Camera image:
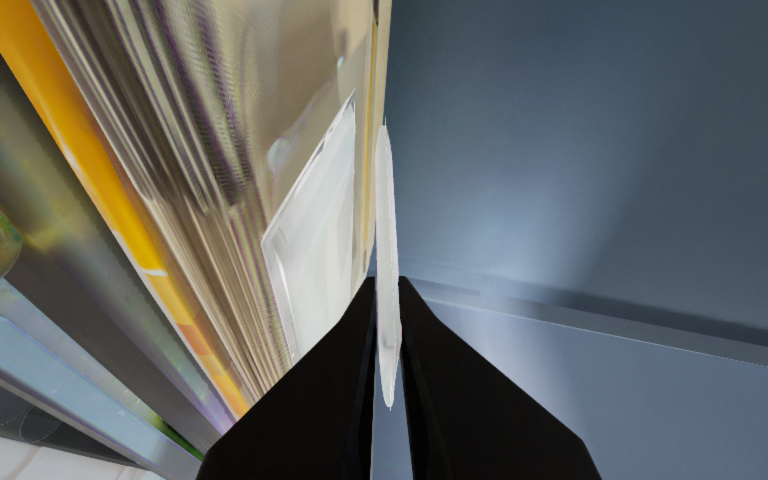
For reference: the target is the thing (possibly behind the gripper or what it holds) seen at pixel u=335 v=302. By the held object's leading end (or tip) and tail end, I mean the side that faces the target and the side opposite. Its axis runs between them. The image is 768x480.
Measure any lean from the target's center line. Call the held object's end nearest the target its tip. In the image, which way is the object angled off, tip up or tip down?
Tip down

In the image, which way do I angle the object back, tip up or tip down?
Tip up

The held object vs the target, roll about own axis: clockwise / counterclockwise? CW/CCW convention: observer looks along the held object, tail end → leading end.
Counterclockwise

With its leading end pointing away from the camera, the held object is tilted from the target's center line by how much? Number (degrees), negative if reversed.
0

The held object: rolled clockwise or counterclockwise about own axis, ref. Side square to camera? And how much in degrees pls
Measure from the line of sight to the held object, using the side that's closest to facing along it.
19° clockwise

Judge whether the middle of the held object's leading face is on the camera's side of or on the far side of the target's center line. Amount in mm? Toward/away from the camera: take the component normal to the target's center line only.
Can't tell exactly from this view: probably between 7 mm to the far side and 22 mm to the far side. I'd look again from closer, or from another side.
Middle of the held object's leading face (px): [379, 312]
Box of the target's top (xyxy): [286, 108, 357, 431]
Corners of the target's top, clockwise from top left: [357, 108], [351, 319], [320, 431], [286, 247]
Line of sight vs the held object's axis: 89°
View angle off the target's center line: 81°
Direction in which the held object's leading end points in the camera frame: [-1.00, 0.03, 0.00]
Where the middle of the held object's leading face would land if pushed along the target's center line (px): [339, 304]
